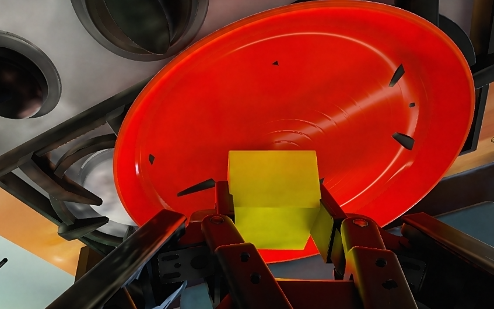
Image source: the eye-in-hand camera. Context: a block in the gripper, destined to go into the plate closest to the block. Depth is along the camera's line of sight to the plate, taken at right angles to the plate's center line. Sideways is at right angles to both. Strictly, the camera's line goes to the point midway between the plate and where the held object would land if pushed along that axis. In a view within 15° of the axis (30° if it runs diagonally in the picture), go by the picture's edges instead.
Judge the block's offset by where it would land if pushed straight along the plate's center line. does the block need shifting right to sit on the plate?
yes

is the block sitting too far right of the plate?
no

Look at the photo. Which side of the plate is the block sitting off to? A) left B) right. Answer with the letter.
A

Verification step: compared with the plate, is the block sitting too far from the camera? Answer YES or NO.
NO

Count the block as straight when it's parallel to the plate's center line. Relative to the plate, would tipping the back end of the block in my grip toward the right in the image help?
Yes

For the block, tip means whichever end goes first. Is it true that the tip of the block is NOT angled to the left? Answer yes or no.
yes
